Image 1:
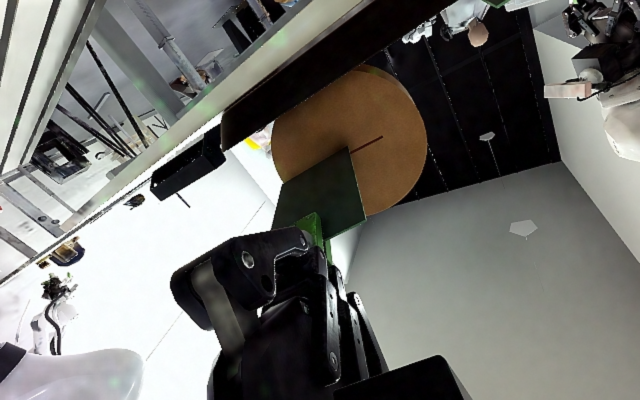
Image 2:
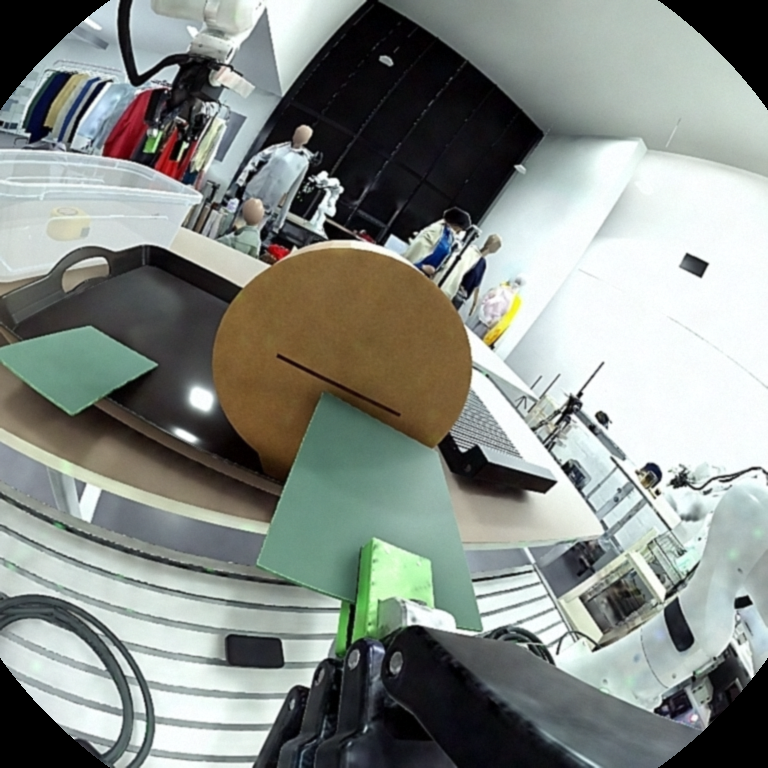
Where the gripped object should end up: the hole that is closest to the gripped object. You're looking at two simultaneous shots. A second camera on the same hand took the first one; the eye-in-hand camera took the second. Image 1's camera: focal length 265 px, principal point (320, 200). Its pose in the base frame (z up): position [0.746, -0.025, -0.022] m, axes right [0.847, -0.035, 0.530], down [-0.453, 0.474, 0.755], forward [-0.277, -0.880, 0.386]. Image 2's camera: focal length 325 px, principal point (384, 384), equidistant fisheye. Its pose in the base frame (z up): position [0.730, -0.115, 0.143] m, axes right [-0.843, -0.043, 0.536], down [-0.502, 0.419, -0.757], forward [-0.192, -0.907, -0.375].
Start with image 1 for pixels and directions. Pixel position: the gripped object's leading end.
(313, 166)

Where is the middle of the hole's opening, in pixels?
(345, 155)

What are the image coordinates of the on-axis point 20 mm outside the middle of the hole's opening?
(343, 164)

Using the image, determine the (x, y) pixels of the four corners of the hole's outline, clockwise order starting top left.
(311, 171), (382, 135), (383, 137), (312, 173)

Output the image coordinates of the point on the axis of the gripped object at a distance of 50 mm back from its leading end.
(312, 191)

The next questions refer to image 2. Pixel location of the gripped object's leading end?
(382, 424)

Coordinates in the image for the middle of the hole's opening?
(341, 387)

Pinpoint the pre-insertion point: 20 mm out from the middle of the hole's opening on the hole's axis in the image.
(340, 406)

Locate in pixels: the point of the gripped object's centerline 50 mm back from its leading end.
(383, 475)

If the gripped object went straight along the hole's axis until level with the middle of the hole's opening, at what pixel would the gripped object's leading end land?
(382, 418)

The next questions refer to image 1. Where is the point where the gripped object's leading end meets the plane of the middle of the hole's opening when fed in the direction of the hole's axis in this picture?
(314, 163)

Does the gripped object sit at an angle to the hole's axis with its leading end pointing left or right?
Left

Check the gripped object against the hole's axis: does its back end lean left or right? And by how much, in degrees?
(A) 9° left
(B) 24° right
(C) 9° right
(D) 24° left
C

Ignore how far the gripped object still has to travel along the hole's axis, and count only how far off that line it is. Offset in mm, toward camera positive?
-19.1 mm

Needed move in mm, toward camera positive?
19.1 mm

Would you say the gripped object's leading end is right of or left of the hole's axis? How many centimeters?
Left, 2.67 cm

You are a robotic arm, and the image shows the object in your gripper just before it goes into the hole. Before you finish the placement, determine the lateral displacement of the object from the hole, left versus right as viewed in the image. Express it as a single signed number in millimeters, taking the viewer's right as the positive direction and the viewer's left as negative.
-26.7 mm

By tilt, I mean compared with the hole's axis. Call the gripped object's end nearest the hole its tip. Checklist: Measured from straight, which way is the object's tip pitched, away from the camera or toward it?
The tip is pitched 3° away from the camera.

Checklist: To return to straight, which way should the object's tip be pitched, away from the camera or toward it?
The tip should be pitched 3° toward the camera.

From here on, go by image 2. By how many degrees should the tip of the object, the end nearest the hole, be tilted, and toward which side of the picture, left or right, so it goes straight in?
4° to the left

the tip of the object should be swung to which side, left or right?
left

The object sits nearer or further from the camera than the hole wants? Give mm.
Further, 23.6 mm.

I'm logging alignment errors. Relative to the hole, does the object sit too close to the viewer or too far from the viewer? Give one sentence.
It sits too far from the viewer.
